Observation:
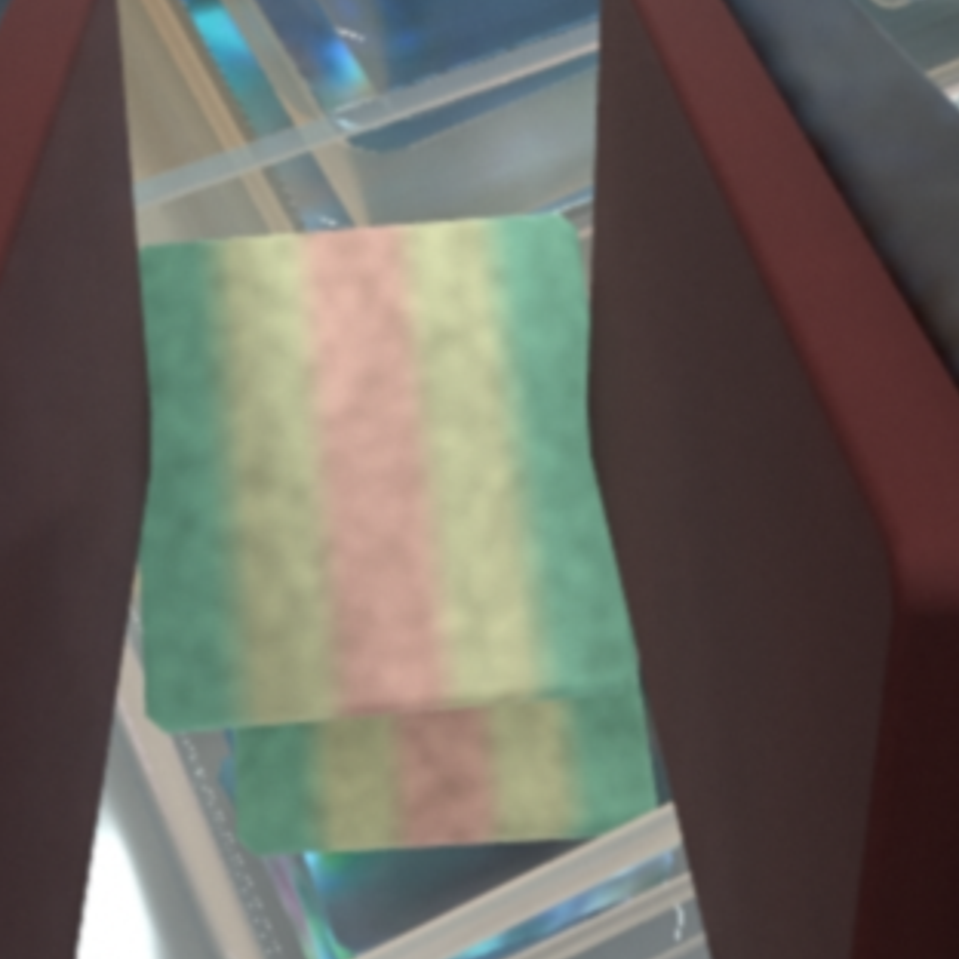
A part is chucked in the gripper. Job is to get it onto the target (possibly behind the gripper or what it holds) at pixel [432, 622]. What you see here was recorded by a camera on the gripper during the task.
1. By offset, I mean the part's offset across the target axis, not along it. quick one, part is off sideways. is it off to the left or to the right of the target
to the left
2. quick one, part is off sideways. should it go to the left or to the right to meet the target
to the right
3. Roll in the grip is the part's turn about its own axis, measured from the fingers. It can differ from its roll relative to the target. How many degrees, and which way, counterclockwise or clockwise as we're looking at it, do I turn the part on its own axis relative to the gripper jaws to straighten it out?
3 degrees clockwise
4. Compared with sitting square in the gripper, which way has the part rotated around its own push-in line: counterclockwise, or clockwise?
It has rotated counterclockwise, by 3 degrees.
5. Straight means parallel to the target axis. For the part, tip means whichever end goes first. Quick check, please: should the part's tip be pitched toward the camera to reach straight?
Yes
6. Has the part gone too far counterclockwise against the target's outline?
Yes
